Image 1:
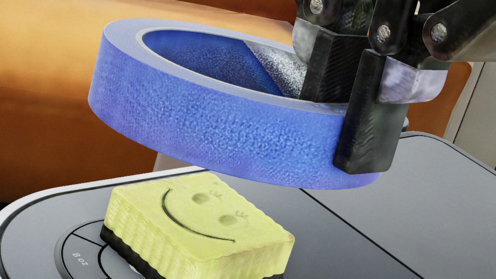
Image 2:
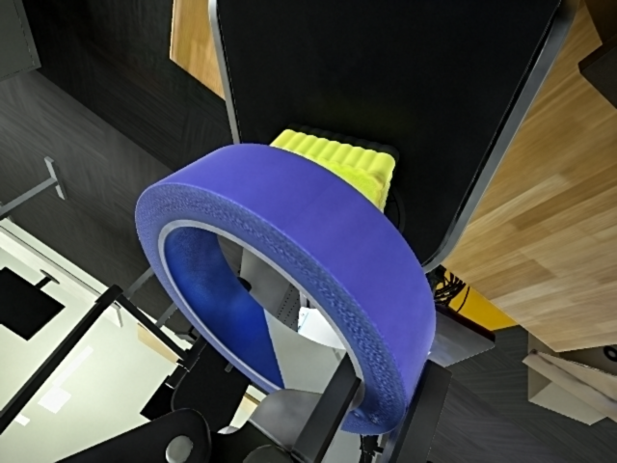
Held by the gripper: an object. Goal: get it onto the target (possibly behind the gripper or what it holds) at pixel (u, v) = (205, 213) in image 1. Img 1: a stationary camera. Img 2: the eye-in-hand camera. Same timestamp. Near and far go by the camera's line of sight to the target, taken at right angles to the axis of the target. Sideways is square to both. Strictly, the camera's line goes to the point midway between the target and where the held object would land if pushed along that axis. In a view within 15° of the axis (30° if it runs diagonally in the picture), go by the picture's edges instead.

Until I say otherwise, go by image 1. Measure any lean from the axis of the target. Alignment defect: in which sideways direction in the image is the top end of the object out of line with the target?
Left

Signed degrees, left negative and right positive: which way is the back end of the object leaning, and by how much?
-2°

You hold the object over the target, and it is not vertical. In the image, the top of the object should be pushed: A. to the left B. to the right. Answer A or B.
B

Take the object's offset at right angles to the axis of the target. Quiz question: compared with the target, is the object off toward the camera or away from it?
Toward it

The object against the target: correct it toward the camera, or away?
away

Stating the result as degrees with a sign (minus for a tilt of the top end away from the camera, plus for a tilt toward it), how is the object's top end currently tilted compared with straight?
-8°

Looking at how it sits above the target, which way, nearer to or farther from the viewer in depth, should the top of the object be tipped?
Toward the viewer

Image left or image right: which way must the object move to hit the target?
Image left

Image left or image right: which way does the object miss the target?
Image right

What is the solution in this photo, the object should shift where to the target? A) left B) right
A
